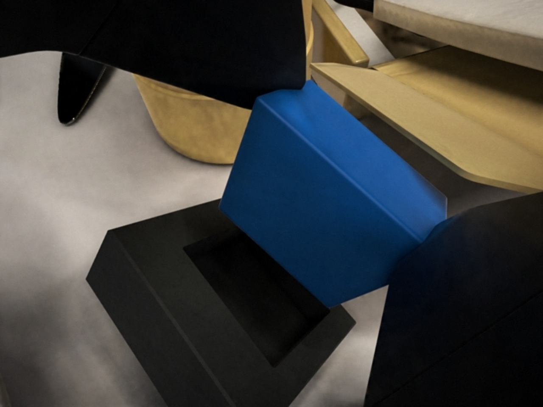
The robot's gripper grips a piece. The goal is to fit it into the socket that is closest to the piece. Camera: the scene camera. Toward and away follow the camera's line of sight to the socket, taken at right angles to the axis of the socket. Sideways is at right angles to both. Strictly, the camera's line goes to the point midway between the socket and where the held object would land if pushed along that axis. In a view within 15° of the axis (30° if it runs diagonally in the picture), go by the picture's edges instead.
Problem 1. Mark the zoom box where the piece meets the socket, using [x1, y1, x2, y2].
[80, 87, 400, 407]
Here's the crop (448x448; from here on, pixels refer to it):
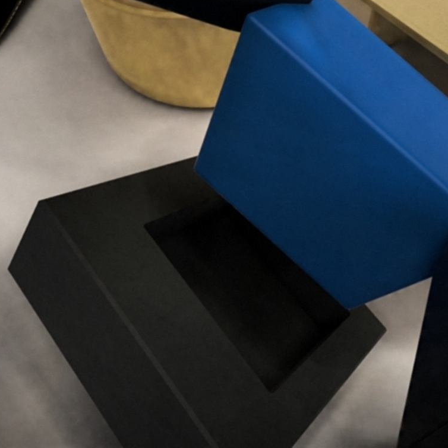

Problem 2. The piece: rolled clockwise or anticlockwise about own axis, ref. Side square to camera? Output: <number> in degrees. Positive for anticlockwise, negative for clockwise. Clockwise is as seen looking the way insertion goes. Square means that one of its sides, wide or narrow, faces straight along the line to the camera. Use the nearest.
+3

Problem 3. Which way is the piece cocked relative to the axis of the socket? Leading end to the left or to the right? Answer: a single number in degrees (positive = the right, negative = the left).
-1

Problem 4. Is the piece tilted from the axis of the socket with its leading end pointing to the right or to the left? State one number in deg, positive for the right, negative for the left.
-1

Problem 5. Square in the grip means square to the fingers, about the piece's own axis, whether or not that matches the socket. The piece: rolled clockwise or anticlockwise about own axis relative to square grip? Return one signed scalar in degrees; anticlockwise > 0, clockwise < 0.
+13

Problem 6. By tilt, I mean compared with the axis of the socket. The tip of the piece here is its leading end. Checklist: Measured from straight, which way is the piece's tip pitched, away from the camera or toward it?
The tip is pitched 2° away from the camera.

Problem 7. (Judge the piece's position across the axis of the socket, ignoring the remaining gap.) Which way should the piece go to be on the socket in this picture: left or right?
right

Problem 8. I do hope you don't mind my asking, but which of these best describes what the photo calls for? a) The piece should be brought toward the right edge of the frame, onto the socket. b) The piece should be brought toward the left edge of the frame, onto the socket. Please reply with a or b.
a

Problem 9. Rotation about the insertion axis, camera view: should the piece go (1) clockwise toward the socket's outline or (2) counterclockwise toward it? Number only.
1

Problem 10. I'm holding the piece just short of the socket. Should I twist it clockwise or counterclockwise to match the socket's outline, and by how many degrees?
Clockwise, 14 degrees.

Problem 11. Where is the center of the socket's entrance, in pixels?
(254, 272)

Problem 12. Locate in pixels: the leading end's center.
(302, 197)

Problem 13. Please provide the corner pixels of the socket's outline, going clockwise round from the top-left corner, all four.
(141, 224), (241, 185), (351, 314), (271, 395)

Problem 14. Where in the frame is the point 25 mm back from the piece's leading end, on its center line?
(386, 109)

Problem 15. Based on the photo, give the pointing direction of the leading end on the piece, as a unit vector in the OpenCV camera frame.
[-0.53, 0.64, 0.56]

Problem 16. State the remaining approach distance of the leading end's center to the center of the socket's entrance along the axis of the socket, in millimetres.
24.3 mm

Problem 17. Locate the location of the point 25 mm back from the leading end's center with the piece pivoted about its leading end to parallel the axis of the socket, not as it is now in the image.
(384, 106)

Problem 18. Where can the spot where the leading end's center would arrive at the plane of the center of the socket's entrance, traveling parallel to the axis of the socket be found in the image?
(241, 266)

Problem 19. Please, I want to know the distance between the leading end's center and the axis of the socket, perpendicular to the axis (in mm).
3.3 mm
